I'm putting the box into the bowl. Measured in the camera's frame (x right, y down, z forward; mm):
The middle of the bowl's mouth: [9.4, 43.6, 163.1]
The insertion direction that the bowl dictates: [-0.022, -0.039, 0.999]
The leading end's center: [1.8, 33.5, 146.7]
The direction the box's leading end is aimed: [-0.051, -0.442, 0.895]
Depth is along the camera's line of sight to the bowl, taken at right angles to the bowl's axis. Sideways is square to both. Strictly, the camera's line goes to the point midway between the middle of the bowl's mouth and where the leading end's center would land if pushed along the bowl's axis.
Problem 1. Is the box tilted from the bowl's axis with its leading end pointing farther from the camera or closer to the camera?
Closer
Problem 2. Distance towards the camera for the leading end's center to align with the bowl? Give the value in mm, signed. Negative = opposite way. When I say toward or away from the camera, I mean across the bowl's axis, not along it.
-12.1
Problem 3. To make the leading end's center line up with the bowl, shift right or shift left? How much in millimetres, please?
Right, 5.7 mm
